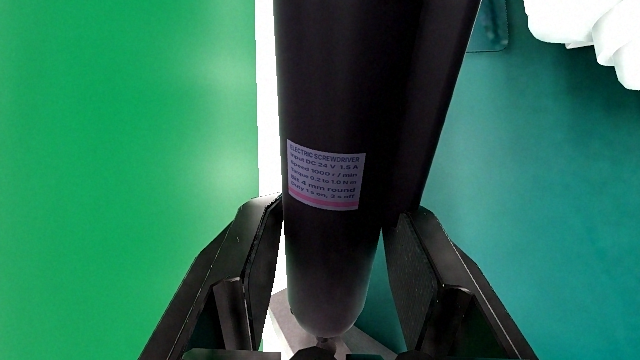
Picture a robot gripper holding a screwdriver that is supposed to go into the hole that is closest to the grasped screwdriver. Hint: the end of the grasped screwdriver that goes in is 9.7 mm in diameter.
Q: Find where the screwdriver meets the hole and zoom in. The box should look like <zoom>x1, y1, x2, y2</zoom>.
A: <zoom>270, 260, 370, 360</zoom>
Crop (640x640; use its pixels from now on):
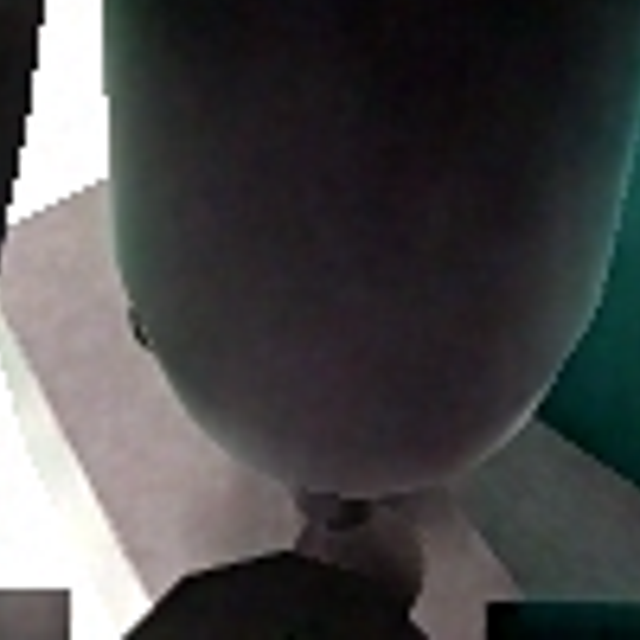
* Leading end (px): (338, 476)
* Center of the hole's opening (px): (356, 567)
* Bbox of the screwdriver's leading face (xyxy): [287, 426, 389, 530]
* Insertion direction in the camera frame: [0.12, 0.89, 0.44]
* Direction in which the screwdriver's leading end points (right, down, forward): [-0.04, 0.83, 0.56]
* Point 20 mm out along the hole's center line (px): (324, 393)
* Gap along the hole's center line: 1.3 mm
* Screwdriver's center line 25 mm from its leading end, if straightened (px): (298, 256)
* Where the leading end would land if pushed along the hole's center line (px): (340, 487)
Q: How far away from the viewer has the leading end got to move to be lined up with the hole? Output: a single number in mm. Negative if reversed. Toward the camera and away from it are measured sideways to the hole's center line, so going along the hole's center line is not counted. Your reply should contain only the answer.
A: -6.7
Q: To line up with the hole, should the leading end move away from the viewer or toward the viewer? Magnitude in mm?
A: 6.7 mm toward
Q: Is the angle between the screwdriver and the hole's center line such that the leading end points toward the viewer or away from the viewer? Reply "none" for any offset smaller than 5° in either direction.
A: Away
